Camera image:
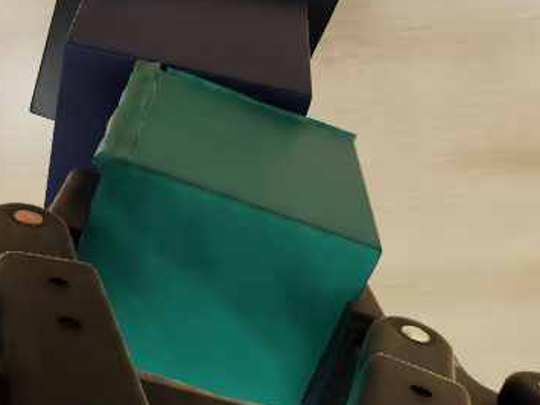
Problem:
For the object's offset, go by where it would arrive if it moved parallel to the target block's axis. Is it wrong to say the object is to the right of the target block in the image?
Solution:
No

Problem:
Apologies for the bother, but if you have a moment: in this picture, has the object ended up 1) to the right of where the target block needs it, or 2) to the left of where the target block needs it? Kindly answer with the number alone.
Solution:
1

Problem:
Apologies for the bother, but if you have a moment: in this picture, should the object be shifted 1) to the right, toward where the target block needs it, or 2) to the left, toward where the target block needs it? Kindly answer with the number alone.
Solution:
2

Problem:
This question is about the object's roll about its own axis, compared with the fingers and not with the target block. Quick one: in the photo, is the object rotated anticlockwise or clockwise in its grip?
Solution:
It's rotated clockwise in its grip.

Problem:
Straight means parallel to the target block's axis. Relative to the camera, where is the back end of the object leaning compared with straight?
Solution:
Toward the camera

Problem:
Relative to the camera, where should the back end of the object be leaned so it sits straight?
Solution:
Away from the camera

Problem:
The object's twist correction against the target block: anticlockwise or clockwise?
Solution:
The twist correction is anticlockwise.
